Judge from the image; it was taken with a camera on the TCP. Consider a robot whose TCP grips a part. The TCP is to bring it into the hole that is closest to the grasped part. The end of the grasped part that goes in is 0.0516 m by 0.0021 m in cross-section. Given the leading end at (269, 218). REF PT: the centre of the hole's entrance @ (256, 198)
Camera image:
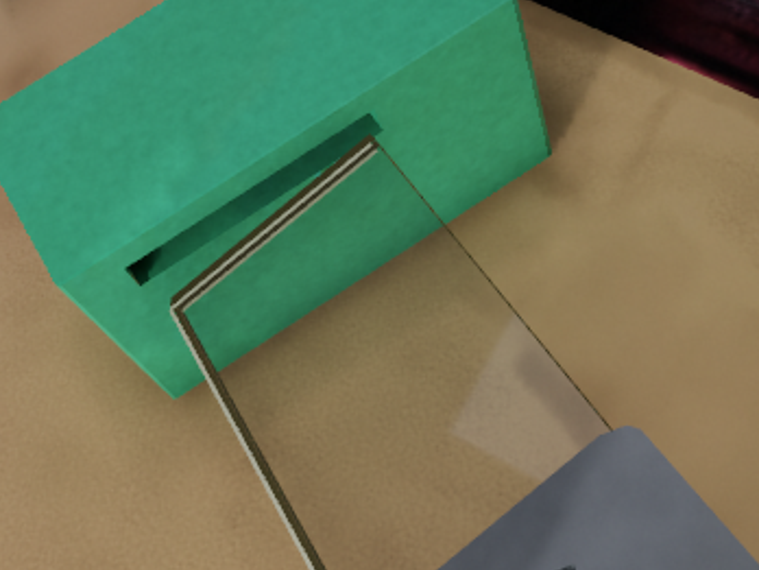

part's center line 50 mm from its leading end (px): (386, 394)
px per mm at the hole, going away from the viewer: 3.4
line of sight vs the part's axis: 43.7°
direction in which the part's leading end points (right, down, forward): [-0.49, -0.69, 0.53]
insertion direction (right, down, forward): [-0.53, -0.75, 0.41]
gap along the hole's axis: 5.7 mm
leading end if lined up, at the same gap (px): (269, 218)
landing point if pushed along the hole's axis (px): (256, 199)

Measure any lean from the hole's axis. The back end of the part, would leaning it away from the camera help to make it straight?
Yes

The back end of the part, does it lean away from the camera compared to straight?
No

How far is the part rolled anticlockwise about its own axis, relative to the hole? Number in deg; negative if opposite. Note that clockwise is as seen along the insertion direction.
10.6

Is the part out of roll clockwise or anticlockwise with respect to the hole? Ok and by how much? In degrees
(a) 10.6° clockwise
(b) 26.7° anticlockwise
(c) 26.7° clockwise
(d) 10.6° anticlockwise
d
